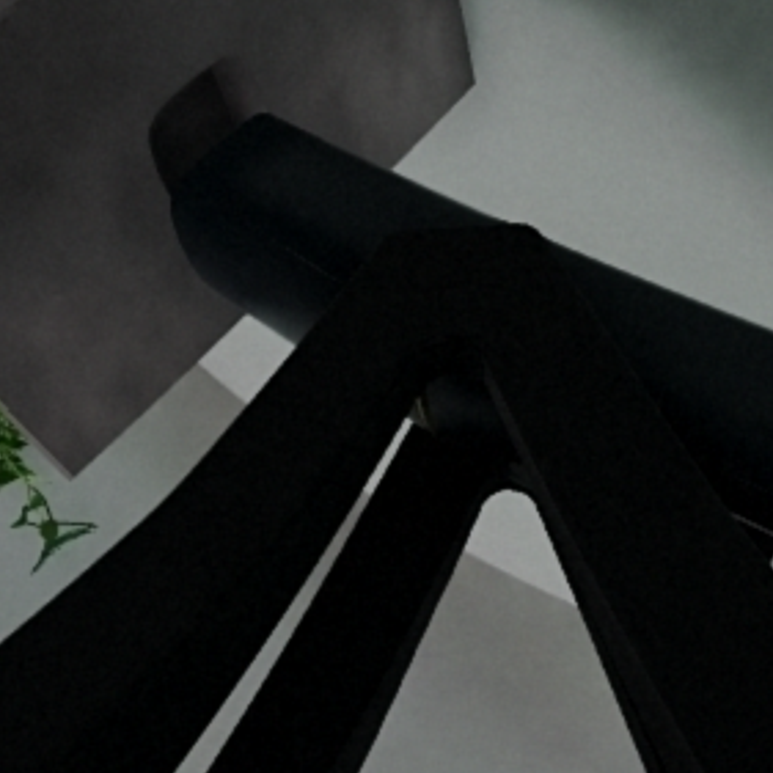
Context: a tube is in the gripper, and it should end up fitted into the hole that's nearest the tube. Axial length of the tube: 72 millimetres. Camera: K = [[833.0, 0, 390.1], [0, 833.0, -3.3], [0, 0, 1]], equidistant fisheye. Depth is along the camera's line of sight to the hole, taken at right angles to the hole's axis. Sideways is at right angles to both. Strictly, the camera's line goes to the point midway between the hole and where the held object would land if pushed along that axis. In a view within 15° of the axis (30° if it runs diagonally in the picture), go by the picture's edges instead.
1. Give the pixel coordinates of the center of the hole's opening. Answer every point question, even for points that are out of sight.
[215, 143]
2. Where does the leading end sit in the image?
[238, 206]
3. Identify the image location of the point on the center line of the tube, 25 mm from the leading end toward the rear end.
[390, 294]
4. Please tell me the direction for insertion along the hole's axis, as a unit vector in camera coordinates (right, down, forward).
[-0.77, -0.18, 0.61]
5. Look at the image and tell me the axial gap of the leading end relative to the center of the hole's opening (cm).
1.31
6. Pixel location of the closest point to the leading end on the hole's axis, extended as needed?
[279, 174]
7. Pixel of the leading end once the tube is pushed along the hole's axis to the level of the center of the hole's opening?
[176, 172]
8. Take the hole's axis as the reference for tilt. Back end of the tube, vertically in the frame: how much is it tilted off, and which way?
2°, down
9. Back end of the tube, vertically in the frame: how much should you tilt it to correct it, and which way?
2°, up
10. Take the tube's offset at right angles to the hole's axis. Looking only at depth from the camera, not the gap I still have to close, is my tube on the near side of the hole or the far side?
It's on the near side.
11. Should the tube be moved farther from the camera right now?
Yes
